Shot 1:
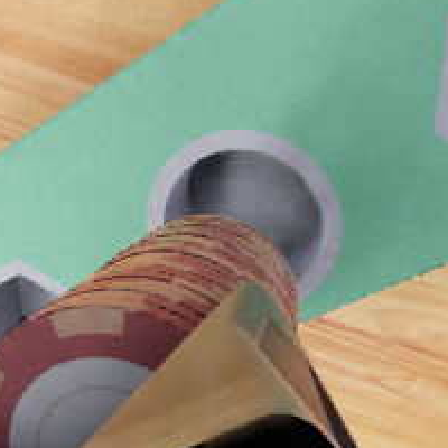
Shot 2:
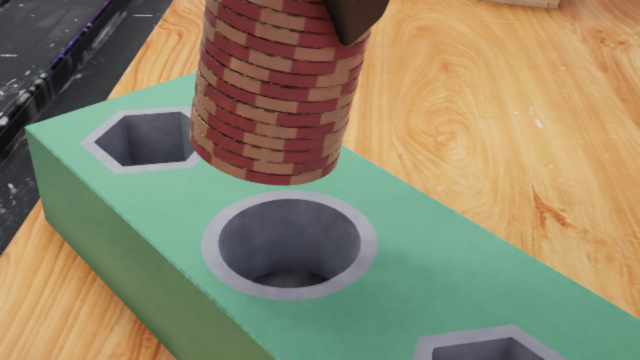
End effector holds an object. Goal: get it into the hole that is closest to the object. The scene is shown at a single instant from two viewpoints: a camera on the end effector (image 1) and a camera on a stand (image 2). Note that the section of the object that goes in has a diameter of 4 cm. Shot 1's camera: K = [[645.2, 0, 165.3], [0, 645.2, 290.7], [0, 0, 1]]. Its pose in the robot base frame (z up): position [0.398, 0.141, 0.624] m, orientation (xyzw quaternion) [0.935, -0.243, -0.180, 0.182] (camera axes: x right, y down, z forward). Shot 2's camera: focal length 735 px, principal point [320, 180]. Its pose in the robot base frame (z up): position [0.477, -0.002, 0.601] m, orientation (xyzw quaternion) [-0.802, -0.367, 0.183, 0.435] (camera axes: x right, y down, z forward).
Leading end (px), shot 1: [207, 304]
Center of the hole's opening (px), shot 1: [240, 228]
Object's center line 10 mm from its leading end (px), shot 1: [198, 318]
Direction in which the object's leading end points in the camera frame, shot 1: [0.24, -0.27, 0.93]
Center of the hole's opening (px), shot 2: [289, 239]
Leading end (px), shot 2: [265, 143]
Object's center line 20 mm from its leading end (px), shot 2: [277, 74]
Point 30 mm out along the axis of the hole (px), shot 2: [290, 149]
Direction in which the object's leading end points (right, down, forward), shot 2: [-0.20, 0.83, 0.53]
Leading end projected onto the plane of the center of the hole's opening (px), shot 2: [266, 236]
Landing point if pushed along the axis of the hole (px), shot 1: [230, 251]
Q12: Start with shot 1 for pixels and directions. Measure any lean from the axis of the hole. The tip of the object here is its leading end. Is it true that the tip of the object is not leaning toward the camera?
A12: Yes
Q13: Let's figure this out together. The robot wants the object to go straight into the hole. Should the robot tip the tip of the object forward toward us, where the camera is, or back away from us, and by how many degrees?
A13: Forward toward us, 10 degrees.
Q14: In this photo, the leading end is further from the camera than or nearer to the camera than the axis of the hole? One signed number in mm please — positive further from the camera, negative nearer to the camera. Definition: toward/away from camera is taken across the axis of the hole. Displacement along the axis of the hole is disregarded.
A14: 6.8
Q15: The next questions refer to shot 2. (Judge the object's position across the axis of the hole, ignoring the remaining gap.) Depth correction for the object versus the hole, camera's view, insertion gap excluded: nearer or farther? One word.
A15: nearer
